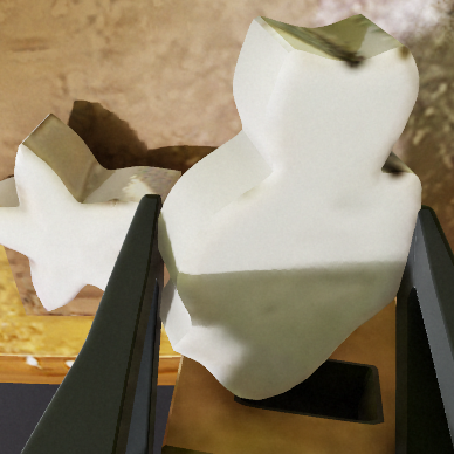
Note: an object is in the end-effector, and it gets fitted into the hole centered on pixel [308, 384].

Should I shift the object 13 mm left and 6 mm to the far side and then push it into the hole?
No. That move goes the wrong way. Roll the object 25 degrees clockwise, as seen from its rear end. Shift the object 13 mm right and 6 mm to the far side. Then push it straight in.
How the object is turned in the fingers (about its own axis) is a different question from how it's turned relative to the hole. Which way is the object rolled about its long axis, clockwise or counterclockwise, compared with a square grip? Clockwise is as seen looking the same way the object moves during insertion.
Counterclockwise
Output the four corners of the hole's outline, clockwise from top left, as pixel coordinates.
(243, 346), (373, 367), (378, 422), (236, 401)
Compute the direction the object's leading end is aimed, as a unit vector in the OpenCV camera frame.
[-0.22, 0.81, 0.55]
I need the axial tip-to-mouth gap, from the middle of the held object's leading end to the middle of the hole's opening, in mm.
4
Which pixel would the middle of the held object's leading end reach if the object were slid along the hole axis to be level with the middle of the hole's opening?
(248, 388)
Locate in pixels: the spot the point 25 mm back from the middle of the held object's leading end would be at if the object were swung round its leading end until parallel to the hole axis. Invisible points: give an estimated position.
(271, 294)
